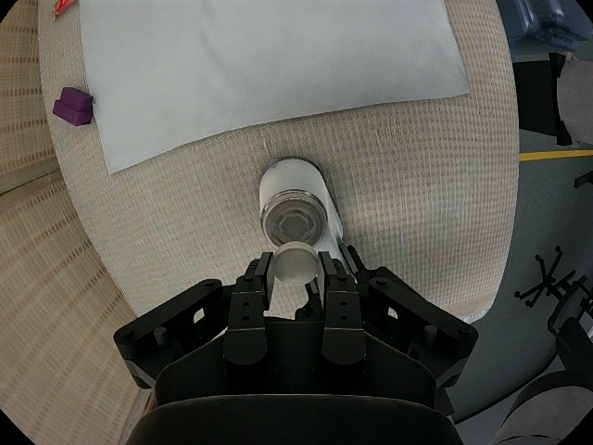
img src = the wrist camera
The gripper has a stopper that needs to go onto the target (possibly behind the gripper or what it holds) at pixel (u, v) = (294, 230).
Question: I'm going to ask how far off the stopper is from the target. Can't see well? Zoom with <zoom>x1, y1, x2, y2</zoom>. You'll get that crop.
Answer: <zoom>230, 180, 340, 290</zoom>
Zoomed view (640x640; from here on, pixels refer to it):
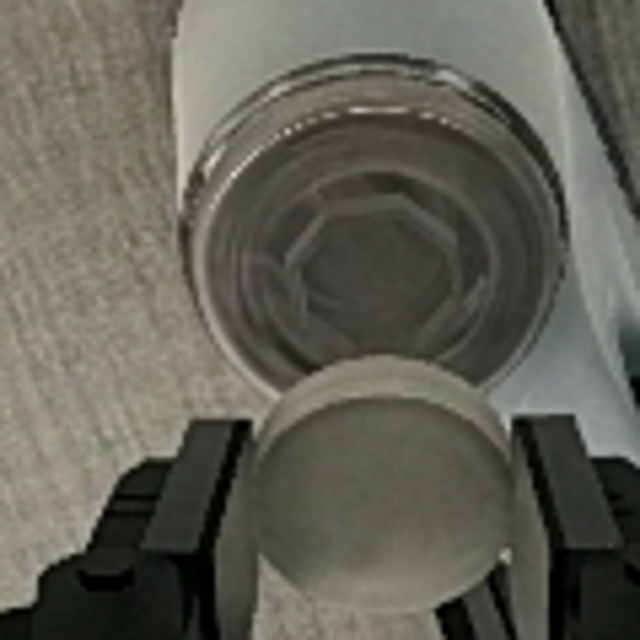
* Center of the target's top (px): (376, 292)
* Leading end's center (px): (382, 471)
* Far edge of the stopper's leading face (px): (386, 575)
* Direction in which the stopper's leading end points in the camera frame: [-0.01, -0.40, 0.92]
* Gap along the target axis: 33.1 mm
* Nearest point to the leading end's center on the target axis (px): (381, 420)
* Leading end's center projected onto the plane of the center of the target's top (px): (377, 337)

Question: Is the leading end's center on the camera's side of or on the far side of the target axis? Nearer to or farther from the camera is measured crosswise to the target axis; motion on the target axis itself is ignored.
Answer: Far side

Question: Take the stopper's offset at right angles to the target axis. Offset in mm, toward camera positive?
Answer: -6.9 mm
